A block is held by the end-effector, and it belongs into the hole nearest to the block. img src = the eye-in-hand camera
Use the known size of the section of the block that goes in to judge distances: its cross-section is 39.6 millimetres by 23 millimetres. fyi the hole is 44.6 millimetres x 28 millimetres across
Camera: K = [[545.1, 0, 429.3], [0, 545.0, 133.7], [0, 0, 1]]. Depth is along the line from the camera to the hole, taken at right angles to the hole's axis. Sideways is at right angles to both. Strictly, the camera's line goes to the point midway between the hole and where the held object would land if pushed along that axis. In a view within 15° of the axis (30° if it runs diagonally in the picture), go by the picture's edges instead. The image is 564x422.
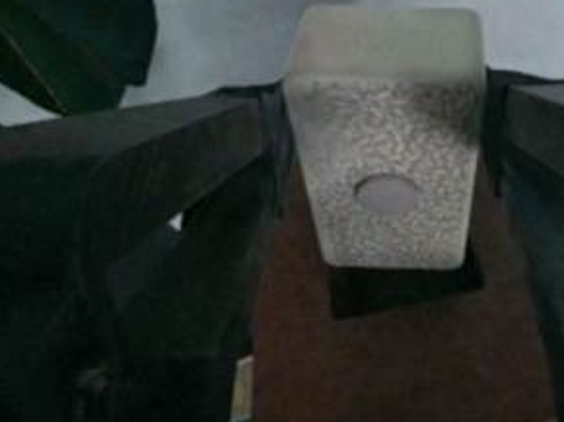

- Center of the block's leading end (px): (396, 234)
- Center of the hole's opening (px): (402, 259)
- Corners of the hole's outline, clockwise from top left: (325, 233), (465, 203), (486, 287), (331, 322)
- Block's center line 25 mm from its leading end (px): (391, 182)
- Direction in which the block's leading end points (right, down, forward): [0.00, 0.67, 0.74]
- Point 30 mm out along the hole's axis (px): (382, 209)
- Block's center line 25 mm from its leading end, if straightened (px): (379, 190)
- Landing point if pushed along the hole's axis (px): (399, 242)

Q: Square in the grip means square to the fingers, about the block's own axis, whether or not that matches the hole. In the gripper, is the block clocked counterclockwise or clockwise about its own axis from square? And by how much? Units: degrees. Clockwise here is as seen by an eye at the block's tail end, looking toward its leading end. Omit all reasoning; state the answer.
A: 5.4° clockwise

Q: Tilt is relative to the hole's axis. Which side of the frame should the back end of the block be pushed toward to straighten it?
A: Left

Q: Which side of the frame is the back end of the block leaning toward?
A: Right

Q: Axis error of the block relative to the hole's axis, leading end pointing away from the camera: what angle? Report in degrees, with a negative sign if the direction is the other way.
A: -2.0

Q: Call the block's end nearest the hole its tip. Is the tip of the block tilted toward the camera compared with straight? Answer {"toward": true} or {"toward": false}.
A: {"toward": true}

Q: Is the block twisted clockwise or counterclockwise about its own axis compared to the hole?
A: Clockwise

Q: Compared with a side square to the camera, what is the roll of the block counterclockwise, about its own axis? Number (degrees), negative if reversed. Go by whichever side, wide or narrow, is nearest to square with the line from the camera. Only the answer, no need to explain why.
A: -8.5

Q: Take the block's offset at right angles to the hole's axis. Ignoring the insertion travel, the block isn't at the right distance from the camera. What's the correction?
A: Bring it closer to the camera.

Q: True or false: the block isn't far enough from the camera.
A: False
